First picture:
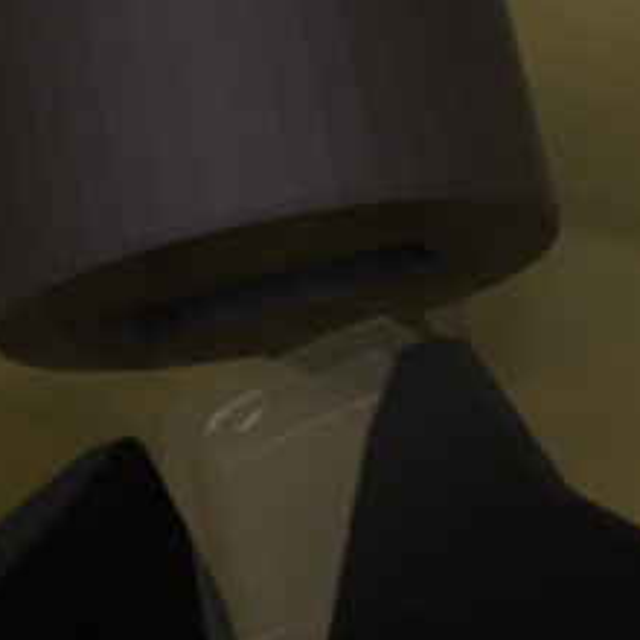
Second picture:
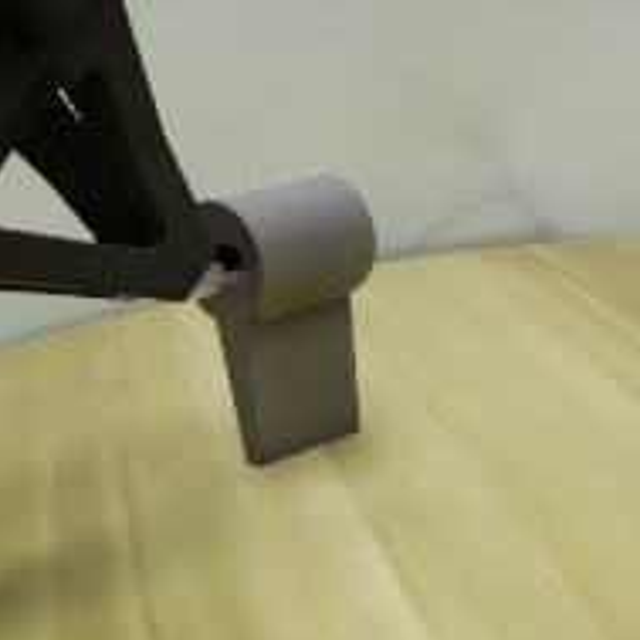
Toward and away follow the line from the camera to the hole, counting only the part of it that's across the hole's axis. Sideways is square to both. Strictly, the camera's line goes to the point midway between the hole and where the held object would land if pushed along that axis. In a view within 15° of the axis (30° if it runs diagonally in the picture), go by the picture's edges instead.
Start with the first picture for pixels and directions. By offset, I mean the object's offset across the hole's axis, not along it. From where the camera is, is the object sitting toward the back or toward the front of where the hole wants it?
back
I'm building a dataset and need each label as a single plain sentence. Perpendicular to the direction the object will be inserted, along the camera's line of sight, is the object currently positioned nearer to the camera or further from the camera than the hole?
It is positioned further from the camera.
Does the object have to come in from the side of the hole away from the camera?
Yes
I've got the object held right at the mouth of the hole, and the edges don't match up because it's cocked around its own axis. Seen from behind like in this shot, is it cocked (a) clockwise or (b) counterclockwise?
b
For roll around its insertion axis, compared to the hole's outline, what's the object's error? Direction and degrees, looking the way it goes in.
Counterclockwise 15°
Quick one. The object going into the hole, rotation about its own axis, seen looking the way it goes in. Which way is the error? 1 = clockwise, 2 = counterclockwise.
2
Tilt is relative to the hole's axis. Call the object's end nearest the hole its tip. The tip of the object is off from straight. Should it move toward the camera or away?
toward
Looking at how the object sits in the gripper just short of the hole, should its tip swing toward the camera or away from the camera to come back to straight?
Its tip should swing 16° toward the camera.
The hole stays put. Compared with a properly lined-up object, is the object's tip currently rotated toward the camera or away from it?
The tip is rotated 16° away from the camera.
